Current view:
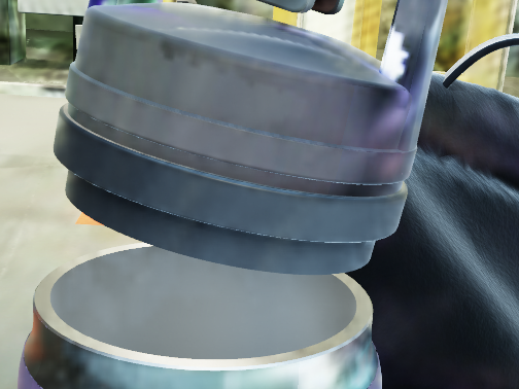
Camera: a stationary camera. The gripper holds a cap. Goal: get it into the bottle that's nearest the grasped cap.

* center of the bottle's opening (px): (205, 293)
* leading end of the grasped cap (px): (220, 216)
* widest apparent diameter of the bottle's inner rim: 308 px
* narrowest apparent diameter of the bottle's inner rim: 116 px
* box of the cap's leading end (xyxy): [65, 170, 369, 274]
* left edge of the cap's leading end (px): (67, 183)
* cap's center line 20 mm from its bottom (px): (240, 129)
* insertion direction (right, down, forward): [-0.05, 0.93, 0.37]
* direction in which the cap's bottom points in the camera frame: [-0.23, 0.92, 0.32]
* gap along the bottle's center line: 18.2 mm
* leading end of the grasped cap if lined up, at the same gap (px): (207, 217)
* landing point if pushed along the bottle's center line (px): (217, 292)

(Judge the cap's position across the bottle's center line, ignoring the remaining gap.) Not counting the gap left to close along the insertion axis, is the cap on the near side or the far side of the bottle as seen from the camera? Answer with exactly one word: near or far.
far

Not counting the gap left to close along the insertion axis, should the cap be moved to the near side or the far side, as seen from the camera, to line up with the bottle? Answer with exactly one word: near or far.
near

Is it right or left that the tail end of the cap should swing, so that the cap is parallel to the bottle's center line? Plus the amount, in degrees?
10° left

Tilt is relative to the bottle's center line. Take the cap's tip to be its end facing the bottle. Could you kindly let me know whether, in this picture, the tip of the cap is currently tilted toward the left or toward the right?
The tip is tilted toward the left.

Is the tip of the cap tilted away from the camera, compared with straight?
No

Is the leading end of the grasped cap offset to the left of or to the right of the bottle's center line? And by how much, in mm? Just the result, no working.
2.9 mm right

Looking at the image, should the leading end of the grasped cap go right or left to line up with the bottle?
left
